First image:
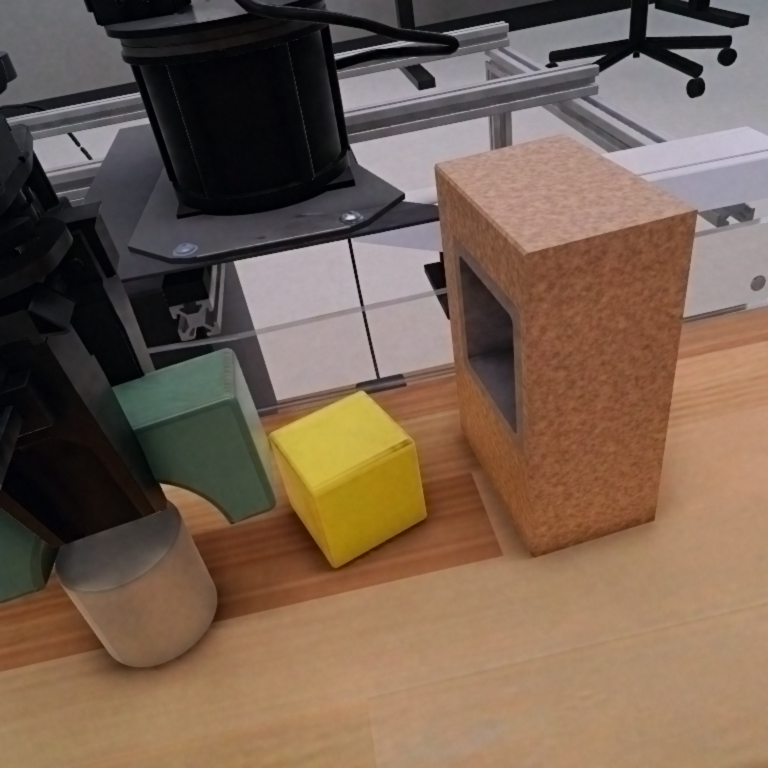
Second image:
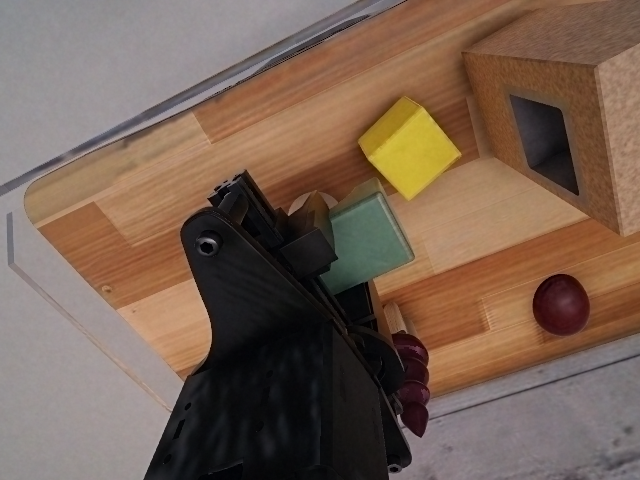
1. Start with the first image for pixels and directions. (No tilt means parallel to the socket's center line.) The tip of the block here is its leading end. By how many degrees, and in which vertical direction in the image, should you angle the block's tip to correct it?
3° down

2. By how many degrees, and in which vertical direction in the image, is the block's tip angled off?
3° up

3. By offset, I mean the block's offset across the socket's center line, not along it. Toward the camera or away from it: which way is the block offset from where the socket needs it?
Away

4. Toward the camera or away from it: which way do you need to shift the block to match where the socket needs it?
Toward

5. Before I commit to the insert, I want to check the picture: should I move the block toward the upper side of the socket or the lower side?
Move it toward the upper side in the picture.
